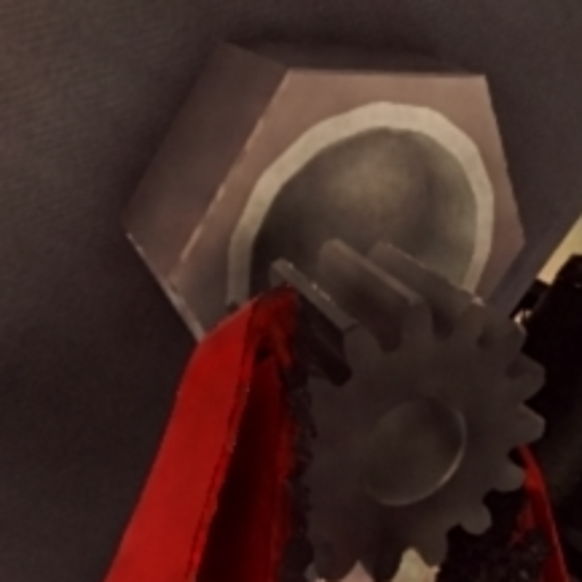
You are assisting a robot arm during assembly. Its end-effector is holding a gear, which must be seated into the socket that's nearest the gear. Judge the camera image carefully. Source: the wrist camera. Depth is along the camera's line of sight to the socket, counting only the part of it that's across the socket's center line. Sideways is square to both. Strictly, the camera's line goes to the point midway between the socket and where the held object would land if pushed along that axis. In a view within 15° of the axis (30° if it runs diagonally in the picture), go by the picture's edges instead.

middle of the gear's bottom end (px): (334, 369)
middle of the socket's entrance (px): (370, 260)
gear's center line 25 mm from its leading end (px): (413, 452)
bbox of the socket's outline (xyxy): [248, 128, 476, 376]
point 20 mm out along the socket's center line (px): (442, 311)
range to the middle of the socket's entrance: 12.6 cm
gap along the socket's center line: 9.9 mm
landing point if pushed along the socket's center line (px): (305, 340)
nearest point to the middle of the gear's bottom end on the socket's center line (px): (404, 284)
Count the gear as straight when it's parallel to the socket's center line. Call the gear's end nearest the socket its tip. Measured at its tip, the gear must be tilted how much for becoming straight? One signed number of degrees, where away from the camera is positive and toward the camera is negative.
-7°
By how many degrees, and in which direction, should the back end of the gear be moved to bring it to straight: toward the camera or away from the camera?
7°, away from the camera
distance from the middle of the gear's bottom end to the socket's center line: 17.0 mm
